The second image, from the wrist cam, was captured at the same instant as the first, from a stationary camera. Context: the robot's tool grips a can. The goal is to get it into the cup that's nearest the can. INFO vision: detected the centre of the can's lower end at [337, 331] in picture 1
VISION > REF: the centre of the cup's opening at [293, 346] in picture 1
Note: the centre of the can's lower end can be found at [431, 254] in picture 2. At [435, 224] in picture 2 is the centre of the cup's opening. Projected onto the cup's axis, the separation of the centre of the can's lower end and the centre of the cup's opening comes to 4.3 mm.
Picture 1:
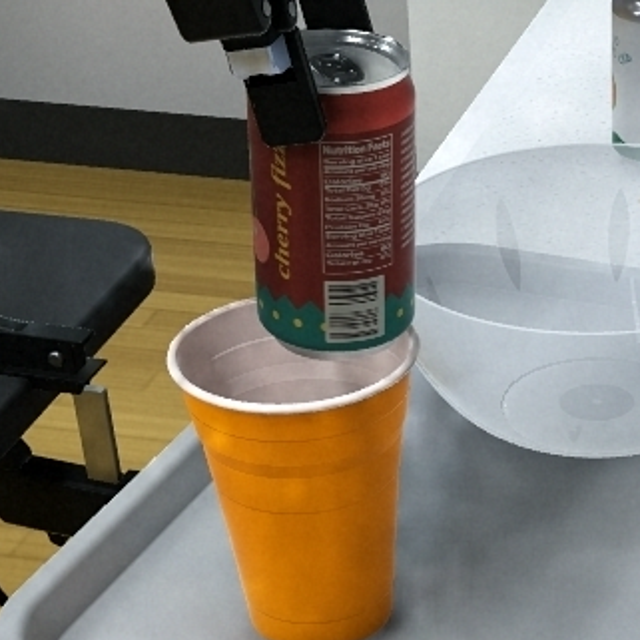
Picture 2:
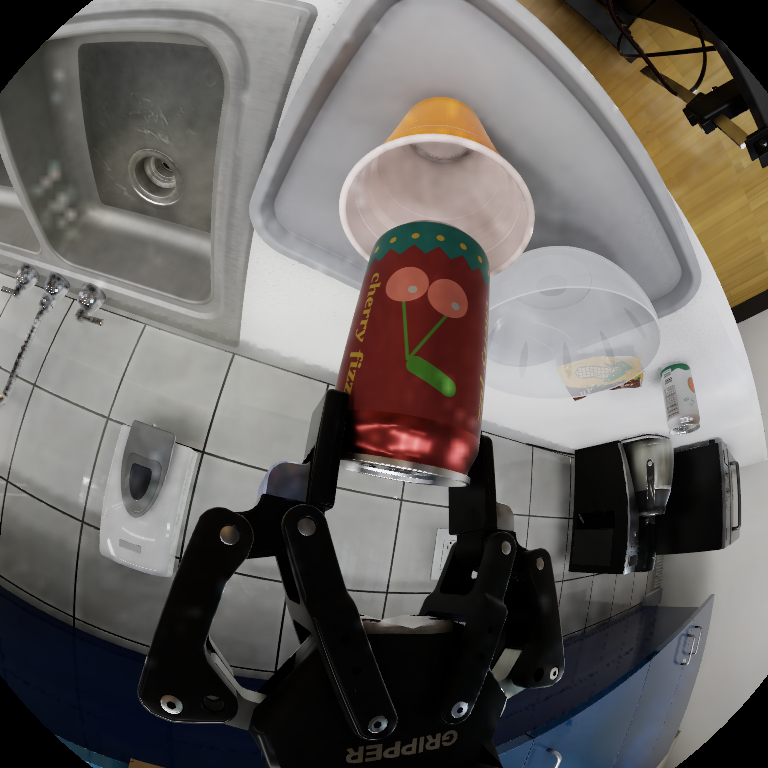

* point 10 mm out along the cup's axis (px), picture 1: [291, 321]
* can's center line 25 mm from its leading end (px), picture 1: [335, 269]
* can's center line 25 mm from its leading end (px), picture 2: [425, 293]
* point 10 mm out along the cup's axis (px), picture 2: [434, 237]
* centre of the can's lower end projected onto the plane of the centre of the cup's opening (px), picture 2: [432, 248]
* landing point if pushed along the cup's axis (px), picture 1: [338, 341]
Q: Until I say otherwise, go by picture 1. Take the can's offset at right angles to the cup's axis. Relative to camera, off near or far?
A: Far
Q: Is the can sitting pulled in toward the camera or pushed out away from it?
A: Pushed out away from the camera, 1 mm.
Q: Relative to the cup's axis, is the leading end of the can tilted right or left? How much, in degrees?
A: 3.2 deg left
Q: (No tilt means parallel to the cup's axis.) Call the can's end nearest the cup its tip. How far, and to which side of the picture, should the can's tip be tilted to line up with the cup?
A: 3.2° to the right
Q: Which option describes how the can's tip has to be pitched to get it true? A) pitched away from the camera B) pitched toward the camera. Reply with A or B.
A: B
